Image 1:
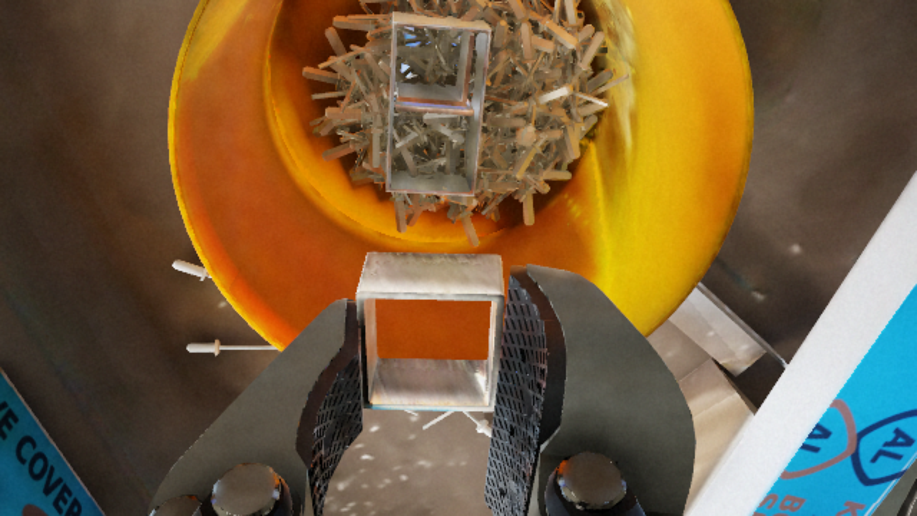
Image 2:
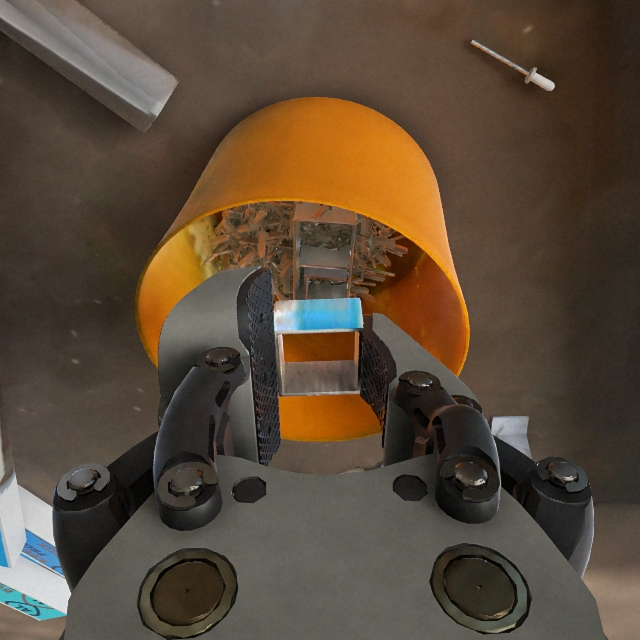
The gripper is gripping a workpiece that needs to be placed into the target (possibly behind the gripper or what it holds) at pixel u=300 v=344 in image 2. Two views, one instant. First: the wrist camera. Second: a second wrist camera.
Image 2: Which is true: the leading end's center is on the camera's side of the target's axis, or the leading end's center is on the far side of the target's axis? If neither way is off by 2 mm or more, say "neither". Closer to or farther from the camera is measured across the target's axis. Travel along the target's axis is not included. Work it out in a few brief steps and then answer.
Image 2: leading end at (318, 333), target at (300, 344)
Image 1: leading end at (433, 311), target at (471, 178)
Let g be the gap along the axis, d the offset away from image 2's camera, and s the offset to the right in image 2
s ≈ 5.5 mm
In image 2 it looks -4.2 mm out along the axis: 0.71 g + 0.71 d - 0.01 s = -4.2
In image 1 it looks 22.4 mm out along the axis: 0.36 g - 0.84 d - 0.42 s = 22.4
Solving: g = 16.5 mm, d = -22.3 mm
Answer: camera's side
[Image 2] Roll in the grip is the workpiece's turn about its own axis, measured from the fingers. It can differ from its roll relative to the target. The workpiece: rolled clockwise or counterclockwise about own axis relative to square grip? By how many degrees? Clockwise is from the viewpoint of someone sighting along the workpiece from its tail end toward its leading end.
counterclockwise, 1°
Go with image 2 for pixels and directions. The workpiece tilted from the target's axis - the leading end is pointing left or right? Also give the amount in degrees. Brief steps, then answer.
Leading end at (318, 333)
10 mm back along its center line: (319, 355)
If it were straight, that would be at (315, 356)
The difference has a component of 3.1 px right
At about 3.39 px/mm, that's 3.1 / 3.39 = 0.9 mm
Its tail end leans asin(0.9 / 10) = 5° that way, so its leading end points left
Answer: left, 5°
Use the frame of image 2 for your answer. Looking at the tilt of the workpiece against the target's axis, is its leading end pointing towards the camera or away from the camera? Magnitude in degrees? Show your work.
If it were straight, the workpiece would be seen about 44° from end-on
It's seen about 40° from end-on
Its tail end leans 44 - 40 = 4° towards the camera, so its leading end points away from the camera
Answer: away, 4°
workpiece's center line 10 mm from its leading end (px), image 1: (430, 342)
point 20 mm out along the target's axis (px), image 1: (483, 216)
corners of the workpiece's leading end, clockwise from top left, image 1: (366, 250), (501, 254), (493, 366), (371, 363)
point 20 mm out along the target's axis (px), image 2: (293, 386)
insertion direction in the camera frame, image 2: [0.08, -0.67, 0.74]
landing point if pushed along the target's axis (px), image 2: (322, 299)
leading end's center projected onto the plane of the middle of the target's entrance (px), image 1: (428, 272)
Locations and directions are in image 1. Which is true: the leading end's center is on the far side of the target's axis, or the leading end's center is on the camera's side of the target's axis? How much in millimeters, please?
far side, 19.4 mm
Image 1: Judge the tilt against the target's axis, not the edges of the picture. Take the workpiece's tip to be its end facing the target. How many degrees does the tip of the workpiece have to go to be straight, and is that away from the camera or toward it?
2°, away from the camera
